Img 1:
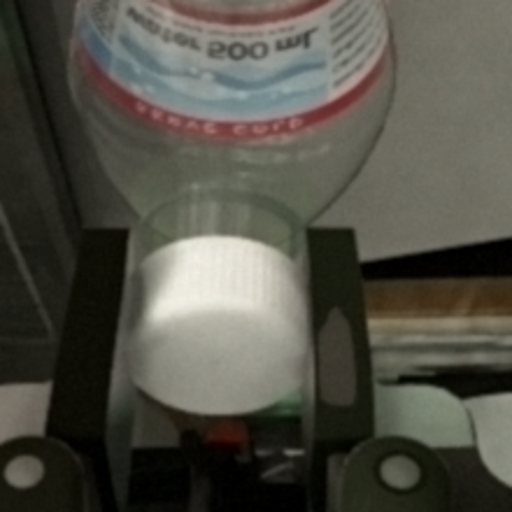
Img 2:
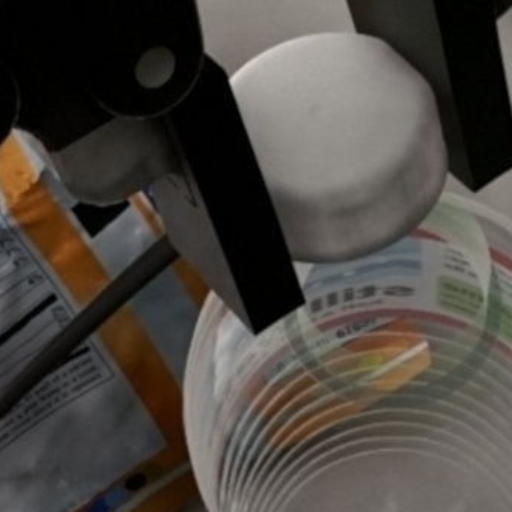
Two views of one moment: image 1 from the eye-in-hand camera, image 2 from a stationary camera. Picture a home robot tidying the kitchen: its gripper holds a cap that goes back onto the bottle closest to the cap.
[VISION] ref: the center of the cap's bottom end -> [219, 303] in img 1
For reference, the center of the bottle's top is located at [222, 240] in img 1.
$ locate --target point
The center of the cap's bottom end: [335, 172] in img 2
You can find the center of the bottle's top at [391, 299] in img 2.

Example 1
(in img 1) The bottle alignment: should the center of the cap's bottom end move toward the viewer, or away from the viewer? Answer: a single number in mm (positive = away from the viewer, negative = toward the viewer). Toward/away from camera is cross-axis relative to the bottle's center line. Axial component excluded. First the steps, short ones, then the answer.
Img 1: leading end at [219, 303], bottle at [222, 240]
Img 2: leading end at [335, 172], bottle at [391, 299]
Let g be the gap along the axis, d the offset away from img 1's camera, and s the offset to the right in img 1
s ≈ -0.1 mm
In img 1 it looks 9.0 mm out along the axis: 0.87 g + 0.5 d = 9.0
In img 2 it looks 15.4 mm out along the axis: 0.38 g - 0.78 d + 0.49 s = 15.4
Solving: g = 17.0 mm, d = -11.5 mm
Final answer: 11.5

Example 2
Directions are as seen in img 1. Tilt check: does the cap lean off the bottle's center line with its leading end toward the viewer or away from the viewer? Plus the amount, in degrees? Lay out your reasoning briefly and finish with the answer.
If it were straight, the cap would be seen about 64° from end-on
It's seen about 49° from end-on
Its back end leans 64 - 49 = 15° toward the viewer, so its leading end points away from the viewer
Final answer: Away, 15°

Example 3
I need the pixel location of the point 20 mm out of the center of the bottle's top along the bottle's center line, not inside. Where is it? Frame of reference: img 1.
[217, 351]

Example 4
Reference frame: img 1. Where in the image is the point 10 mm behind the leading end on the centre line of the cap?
[217, 358]

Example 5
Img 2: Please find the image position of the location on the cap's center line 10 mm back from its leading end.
[319, 117]

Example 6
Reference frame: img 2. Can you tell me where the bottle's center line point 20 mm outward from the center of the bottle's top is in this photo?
[389, 232]

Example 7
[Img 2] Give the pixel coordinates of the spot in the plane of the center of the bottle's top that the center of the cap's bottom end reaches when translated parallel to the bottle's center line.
[341, 232]

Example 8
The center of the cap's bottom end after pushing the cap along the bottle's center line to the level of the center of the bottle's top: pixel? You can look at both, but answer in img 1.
[223, 204]
